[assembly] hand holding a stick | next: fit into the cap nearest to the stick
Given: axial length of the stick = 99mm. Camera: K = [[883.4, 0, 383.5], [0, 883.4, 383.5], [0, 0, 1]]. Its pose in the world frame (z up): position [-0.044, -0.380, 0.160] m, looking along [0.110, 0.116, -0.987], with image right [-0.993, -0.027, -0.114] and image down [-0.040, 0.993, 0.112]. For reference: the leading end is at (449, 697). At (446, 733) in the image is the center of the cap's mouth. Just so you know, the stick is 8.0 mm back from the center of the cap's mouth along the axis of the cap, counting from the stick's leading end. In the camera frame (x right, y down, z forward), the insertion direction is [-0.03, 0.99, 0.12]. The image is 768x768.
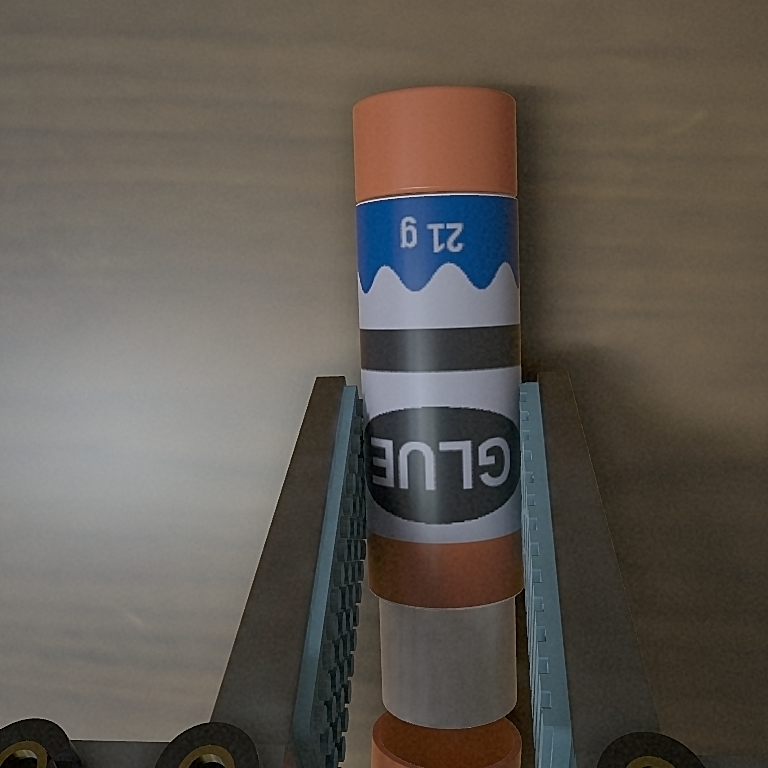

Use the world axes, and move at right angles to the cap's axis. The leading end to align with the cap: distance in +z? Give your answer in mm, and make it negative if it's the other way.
-2.5
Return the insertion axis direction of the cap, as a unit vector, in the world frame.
[0.00, 1.00, 0.00]
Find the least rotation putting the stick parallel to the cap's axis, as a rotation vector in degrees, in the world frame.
[-1, 0, -4]
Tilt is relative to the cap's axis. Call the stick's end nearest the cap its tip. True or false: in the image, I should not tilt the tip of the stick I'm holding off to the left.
False
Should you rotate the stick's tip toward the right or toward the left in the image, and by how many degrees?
Toward the left, 4°
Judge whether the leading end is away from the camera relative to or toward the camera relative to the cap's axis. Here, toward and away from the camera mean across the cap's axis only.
Toward
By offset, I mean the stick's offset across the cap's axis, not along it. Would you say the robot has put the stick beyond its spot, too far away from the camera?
No
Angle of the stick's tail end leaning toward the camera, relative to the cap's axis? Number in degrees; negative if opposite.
-1
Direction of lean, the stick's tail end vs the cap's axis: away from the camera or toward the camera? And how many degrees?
Away, 1°
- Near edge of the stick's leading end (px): (448, 729)
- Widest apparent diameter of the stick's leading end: 134 px
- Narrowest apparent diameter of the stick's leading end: 60 px
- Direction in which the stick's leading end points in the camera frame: [0.03, 1.00, 0.09]
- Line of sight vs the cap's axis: 62°
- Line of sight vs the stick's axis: 65°
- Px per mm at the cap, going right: 5.8
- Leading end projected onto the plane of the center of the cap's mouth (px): (447, 741)
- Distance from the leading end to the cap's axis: 2.6 mm
